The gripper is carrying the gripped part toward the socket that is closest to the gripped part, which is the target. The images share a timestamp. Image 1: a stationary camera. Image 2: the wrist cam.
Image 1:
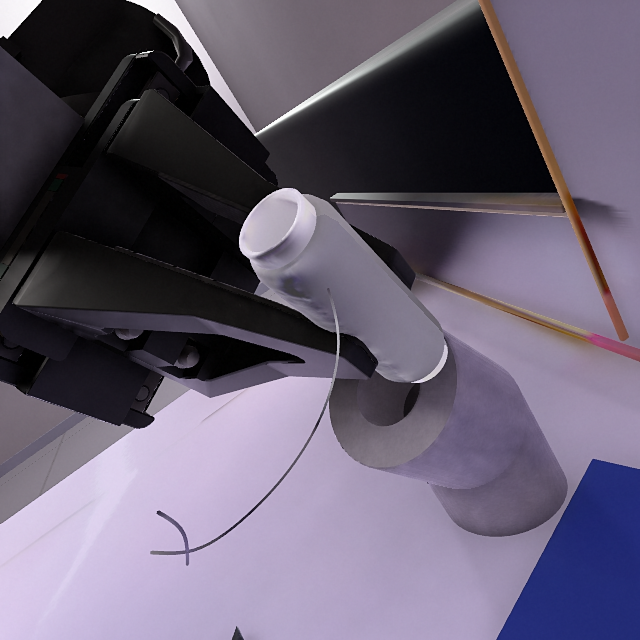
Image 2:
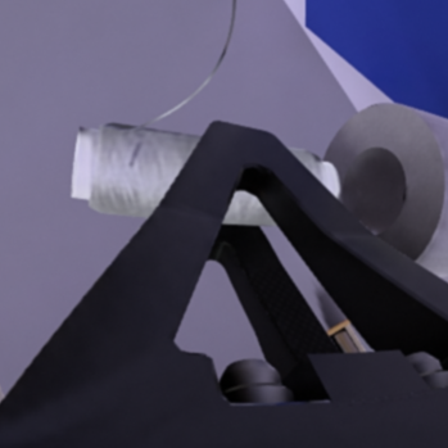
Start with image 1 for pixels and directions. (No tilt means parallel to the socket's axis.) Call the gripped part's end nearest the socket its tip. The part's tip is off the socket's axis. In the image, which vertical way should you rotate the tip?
Up
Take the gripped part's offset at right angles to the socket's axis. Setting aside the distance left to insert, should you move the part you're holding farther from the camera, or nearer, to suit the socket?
Farther
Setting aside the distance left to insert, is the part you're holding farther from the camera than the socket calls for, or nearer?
Nearer
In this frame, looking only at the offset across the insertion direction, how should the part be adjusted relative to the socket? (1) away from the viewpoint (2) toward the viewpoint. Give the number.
1
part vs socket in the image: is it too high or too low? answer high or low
high
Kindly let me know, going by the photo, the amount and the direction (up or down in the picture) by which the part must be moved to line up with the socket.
Down, 10.9 mm
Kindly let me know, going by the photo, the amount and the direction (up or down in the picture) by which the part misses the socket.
Up, 10.9 mm
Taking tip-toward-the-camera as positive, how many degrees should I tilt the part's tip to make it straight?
3 degrees
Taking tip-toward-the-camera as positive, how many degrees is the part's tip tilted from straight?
-3 degrees
